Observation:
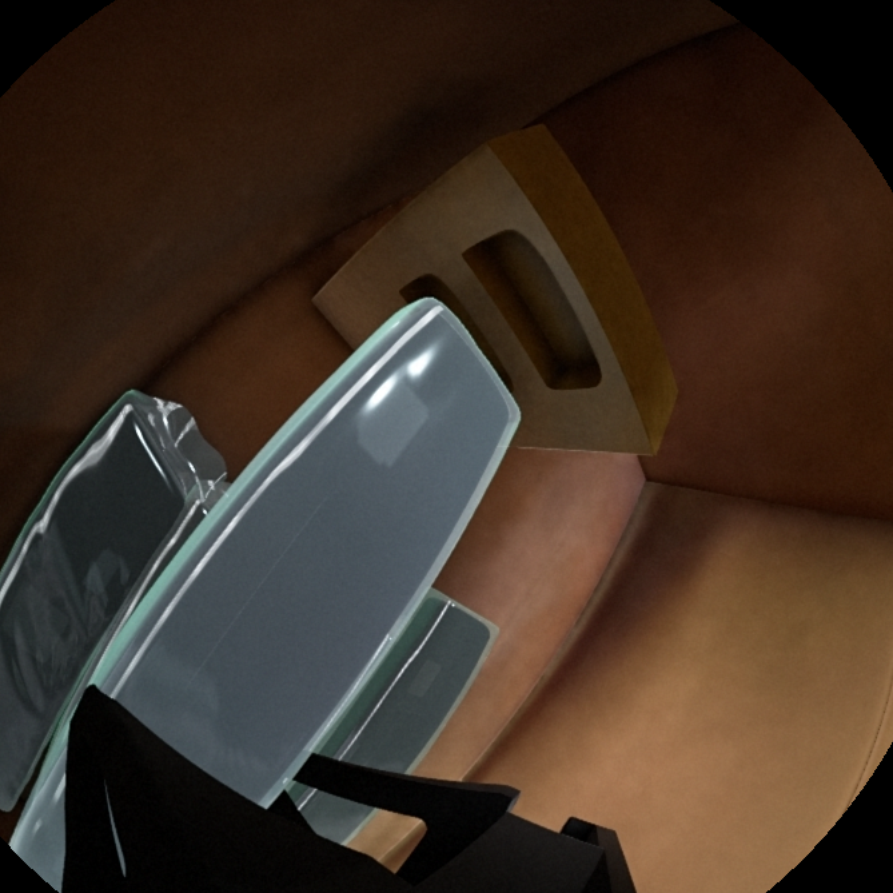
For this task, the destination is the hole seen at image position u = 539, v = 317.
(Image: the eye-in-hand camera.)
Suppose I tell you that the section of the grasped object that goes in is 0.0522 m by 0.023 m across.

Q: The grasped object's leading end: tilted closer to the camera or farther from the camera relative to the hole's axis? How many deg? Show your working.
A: Leading end at x=464, y=366
50 mm back along its center line: x=368, y=489
If it were straight, that would be at x=360, y=485
The difference has a component of 1.8 px closer to the camera
At about 0.71 px/mm, that's 1.8 / 0.71 = 2.5 mm
Its back end leans asin(2.5 / 50) = 3° that way, so its leading end points farther from the camera
Answer: Farther, 3 degrees
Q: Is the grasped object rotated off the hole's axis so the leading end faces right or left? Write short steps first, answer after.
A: Leading end at x=464, y=366
50 mm back along its center line: x=368, y=489
If it were straight, that would be at x=360, y=485
The difference has a component of 9.5 px right
At about 3.78 px/mm, that's 9.5 / 3.78 = 2.5 mm
Its back end leans asin(2.5 / 50) = 3° that way, so its leading end points left
Answer: Left
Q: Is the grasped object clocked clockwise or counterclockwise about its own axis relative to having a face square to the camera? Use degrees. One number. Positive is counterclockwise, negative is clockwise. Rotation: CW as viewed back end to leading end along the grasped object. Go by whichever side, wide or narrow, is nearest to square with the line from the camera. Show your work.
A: Across its leading end, its midline runs from x=414, y=301 to x=506, y=424
Square to the camera, that would run from x=399, y=318 to x=527, y=417
So it's rolled about 24° clockwise
Answer: -24
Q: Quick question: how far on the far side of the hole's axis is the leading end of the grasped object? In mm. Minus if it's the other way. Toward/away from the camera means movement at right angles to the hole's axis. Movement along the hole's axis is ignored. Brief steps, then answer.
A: Leading end at x=464, y=366, hole at x=539, y=317
Gap along the axis ≈ 13.5 mm
Pushed straight in, it lands at x=486, y=342
Its miss has a component of 52.9 px farther from the camera
Scale that way ≈ 2.15 px/mm
Offset = 52.9 / 2.15 = 24.6 mm
Answer: 24.6
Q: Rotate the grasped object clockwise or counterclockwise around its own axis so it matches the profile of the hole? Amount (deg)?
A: 0 degrees
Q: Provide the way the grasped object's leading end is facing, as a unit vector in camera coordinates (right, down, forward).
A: [0.56, -0.75, 0.35]
